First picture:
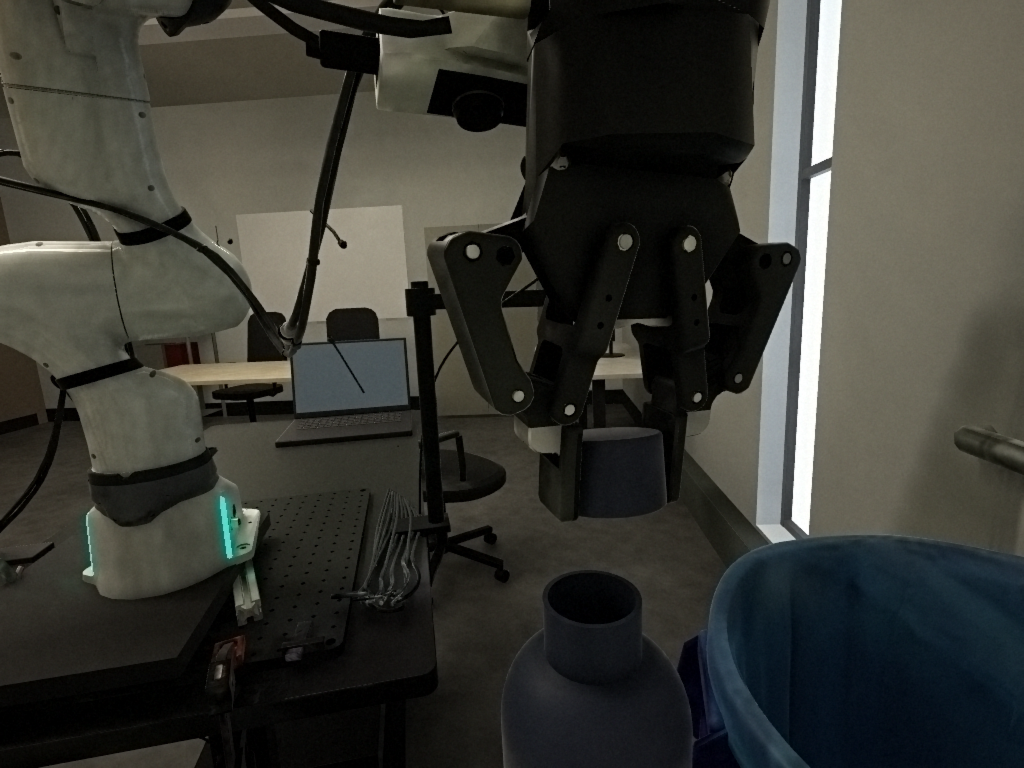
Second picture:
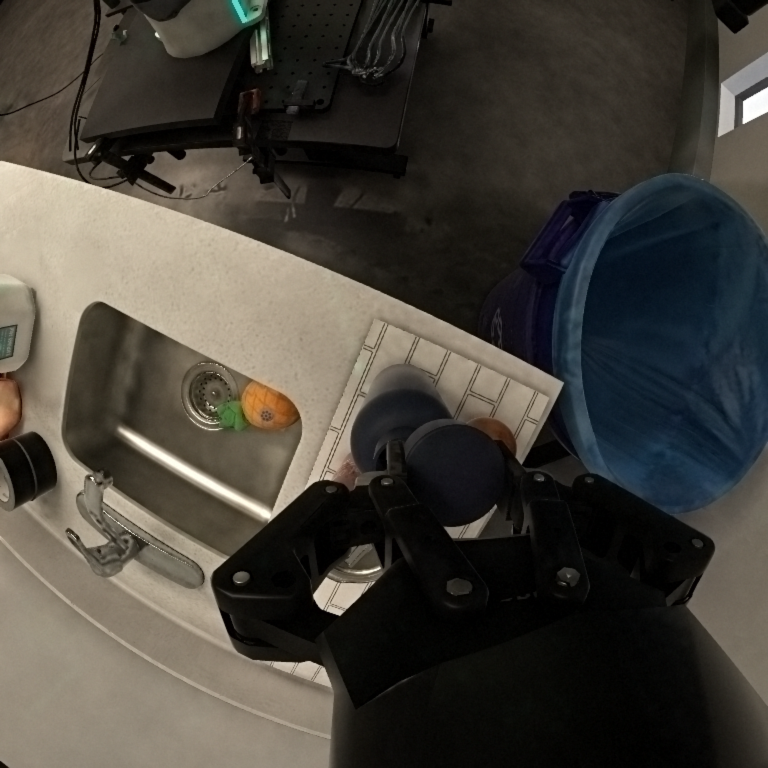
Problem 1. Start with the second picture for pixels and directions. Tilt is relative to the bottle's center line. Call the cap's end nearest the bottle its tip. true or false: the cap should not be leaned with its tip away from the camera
true

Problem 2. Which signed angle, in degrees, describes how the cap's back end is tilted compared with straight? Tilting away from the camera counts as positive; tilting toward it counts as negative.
-9°

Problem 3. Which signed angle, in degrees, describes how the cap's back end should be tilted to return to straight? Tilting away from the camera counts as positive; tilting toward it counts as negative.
+9°

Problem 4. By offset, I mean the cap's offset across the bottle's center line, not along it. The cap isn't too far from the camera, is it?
No, it isn't.

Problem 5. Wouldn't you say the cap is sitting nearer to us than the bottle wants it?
Yes

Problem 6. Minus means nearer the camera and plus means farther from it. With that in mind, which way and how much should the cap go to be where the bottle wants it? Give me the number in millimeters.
+10.1 mm

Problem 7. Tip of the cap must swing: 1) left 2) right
2

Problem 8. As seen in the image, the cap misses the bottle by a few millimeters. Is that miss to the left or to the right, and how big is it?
To the right, 19.8 mm
